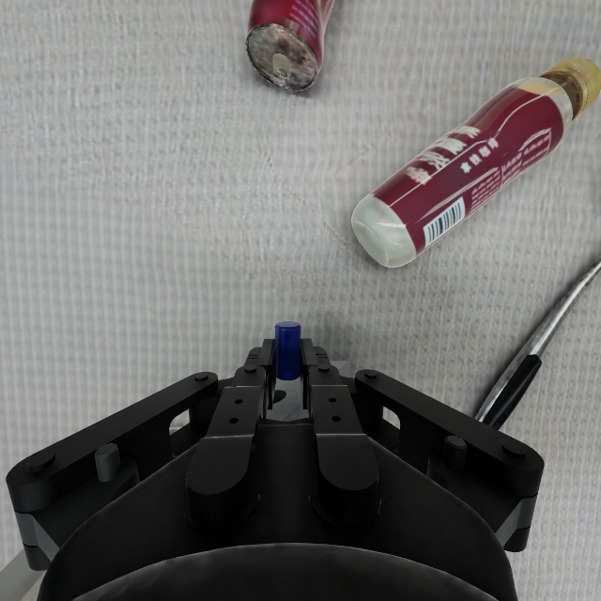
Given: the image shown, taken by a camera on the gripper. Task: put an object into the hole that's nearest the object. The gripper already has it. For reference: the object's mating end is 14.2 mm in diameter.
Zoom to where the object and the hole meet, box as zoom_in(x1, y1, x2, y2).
zoom_in(230, 290, 360, 420)
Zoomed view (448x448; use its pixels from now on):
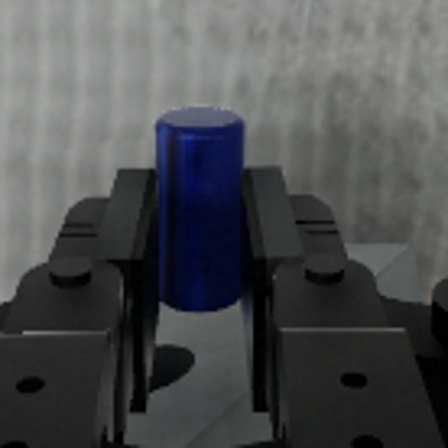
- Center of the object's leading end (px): [199, 293]
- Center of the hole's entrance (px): [140, 370]
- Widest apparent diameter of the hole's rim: 114 px
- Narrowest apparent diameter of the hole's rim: 45 px
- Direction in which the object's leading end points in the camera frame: [-0.01, 0.98, 0.19]
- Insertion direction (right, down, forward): [0.19, 0.98, 0.08]
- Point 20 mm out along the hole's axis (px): [116, 259]
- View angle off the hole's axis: 67 degrees

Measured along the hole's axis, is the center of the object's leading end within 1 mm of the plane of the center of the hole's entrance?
No
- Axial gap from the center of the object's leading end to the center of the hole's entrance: 13.2 mm
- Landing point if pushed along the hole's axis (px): [215, 368]

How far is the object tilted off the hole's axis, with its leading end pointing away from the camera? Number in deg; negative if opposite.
8

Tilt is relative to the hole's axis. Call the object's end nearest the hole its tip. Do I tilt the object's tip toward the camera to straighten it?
Yes.

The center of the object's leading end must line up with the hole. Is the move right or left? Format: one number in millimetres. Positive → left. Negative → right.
12.4

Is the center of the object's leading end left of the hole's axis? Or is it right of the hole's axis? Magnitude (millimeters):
Right, 12.4 mm

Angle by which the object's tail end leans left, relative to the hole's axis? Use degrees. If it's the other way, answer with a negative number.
-10

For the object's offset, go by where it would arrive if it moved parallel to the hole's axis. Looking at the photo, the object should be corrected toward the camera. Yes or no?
No

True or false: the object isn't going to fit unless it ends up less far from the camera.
False
